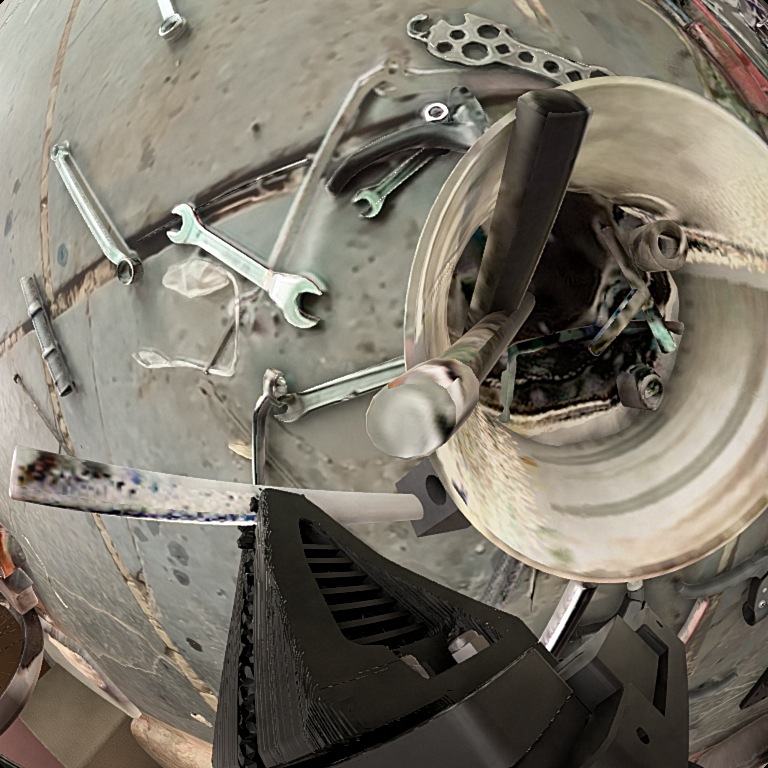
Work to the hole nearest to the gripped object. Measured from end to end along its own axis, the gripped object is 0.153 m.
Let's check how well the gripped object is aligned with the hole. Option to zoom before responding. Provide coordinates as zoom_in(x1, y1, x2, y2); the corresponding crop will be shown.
zoom_in(330, 420, 480, 570)
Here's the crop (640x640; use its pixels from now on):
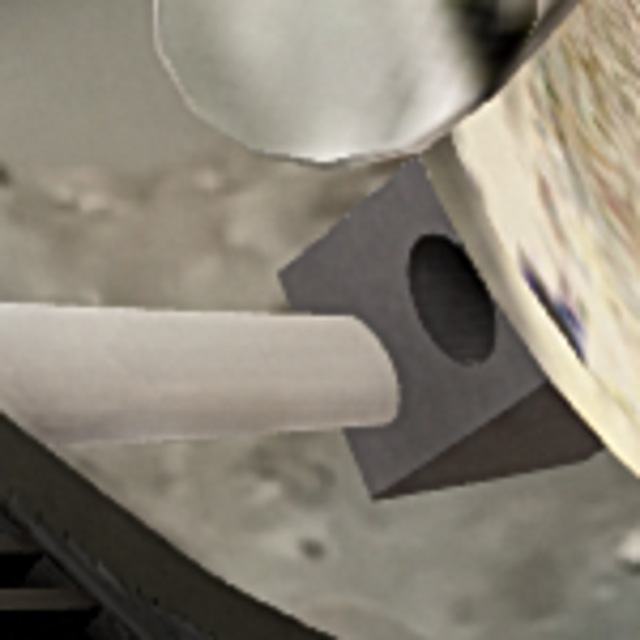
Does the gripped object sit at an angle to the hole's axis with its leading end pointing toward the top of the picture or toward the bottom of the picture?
down
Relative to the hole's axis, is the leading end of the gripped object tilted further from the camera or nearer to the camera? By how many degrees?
10° further
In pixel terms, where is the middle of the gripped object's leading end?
[368, 369]
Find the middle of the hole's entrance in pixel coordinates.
[450, 299]
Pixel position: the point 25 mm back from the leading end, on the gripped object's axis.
[228, 372]
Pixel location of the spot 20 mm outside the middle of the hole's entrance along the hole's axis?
[330, 304]
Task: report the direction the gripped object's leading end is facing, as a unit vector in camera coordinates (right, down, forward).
[0.60, 0.25, 0.76]
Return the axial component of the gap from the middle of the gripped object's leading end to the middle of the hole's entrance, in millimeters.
13.8
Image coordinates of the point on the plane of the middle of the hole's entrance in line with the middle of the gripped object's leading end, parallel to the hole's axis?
[450, 362]
